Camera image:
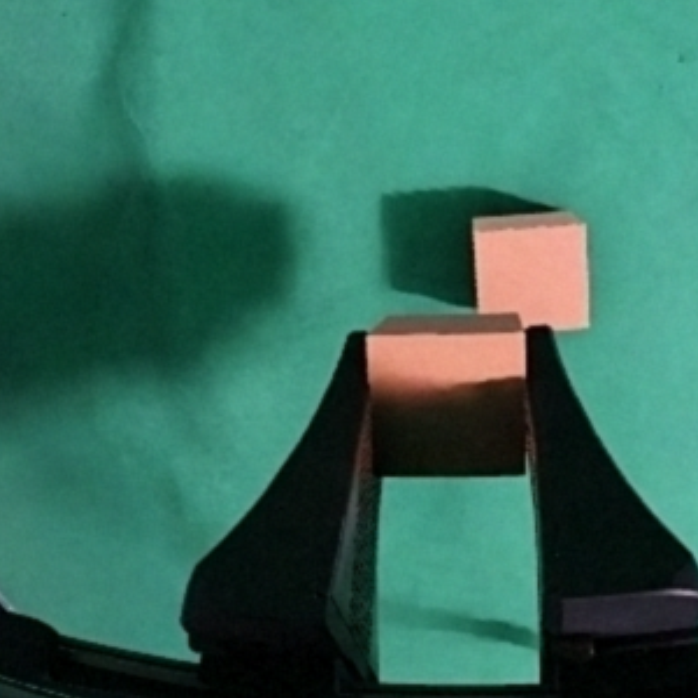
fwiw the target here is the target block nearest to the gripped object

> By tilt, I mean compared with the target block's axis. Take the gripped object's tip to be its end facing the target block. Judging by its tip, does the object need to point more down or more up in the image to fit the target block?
up

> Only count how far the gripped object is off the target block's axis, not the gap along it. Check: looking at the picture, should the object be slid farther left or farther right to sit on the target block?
Farther right

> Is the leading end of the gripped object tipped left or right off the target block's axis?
right

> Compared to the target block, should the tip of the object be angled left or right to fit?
Left.

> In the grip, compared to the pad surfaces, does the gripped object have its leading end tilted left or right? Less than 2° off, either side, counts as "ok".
ok

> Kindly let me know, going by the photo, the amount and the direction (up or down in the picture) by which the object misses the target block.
Down, 15.6 mm

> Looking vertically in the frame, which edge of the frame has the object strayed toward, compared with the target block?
The bottom edge

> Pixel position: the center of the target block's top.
[532, 281]

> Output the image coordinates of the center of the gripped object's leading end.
[454, 375]

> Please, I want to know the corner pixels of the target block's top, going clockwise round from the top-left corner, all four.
[472, 231], [585, 223], [589, 328], [479, 337]

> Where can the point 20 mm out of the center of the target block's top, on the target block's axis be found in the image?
[539, 298]

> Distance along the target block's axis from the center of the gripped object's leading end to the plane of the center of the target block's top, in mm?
Unclear from nearly end-on: probably 21 to 42 mm. A side view would help.

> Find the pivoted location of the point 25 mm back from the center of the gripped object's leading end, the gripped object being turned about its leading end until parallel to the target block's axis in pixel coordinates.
[451, 417]

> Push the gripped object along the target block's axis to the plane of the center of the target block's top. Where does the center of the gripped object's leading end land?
[456, 335]
